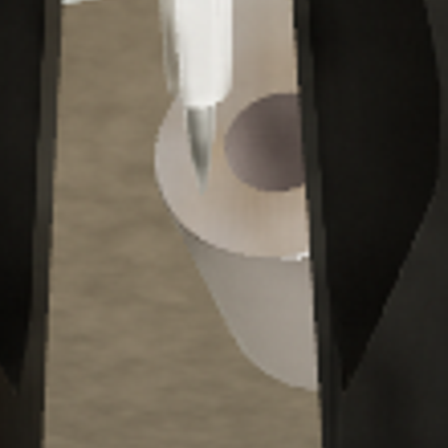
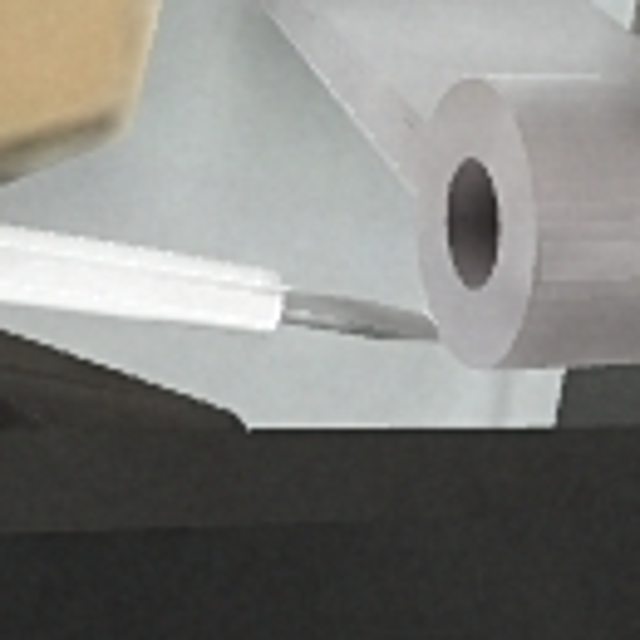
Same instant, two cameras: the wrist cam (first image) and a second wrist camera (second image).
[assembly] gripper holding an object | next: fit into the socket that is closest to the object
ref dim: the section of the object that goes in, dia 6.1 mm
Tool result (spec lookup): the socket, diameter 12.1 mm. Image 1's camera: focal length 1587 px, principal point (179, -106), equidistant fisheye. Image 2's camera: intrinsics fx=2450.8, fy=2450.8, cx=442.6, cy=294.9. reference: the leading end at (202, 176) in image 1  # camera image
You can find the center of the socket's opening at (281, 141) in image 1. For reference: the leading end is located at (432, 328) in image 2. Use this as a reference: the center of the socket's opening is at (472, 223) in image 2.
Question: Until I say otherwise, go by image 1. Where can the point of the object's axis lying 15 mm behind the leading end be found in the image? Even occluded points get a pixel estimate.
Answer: (199, 91)
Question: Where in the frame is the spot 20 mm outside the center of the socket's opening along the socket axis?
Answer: (241, 31)
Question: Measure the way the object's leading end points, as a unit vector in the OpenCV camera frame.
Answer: [0.03, 0.66, 0.75]
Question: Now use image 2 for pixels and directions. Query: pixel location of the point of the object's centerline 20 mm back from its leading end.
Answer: (234, 298)
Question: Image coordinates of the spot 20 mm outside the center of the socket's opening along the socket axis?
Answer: (266, 231)
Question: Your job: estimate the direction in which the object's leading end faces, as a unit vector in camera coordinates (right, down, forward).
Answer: [0.86, 0.13, 0.49]
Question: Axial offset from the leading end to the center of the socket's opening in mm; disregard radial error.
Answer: 4.5 mm
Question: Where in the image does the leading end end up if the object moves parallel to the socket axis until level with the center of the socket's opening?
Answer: (477, 326)
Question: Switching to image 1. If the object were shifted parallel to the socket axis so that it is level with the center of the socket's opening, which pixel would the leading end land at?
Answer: (212, 198)
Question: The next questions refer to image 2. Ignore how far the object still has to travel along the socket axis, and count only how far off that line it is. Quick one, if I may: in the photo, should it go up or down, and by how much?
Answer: Up, 9.4 mm
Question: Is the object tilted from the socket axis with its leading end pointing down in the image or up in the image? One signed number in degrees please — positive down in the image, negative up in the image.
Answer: 10
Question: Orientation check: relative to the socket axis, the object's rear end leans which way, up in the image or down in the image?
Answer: up
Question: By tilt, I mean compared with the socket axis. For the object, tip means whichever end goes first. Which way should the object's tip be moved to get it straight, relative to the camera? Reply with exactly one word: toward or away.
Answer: toward
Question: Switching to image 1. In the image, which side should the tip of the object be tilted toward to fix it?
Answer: Right
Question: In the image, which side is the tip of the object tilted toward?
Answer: Left
